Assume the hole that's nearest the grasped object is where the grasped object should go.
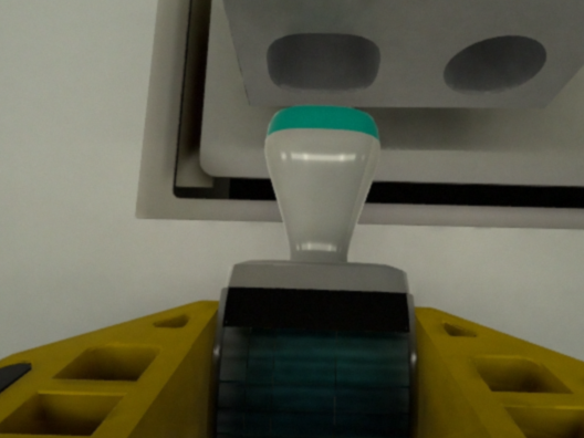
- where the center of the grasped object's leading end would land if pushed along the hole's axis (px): (323, 62)

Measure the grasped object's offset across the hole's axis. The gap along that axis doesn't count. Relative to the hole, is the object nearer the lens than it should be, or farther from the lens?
Nearer
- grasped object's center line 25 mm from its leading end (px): (320, 215)
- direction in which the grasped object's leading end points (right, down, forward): [0.03, -0.92, 0.40]

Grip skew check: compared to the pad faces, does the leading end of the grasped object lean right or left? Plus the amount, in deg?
0.1 degrees right
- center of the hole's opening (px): (323, 66)
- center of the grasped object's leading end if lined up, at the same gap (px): (323, 124)
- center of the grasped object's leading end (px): (323, 120)
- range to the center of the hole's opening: 12.4 cm
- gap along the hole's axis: 17.8 mm
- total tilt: 2.1 degrees
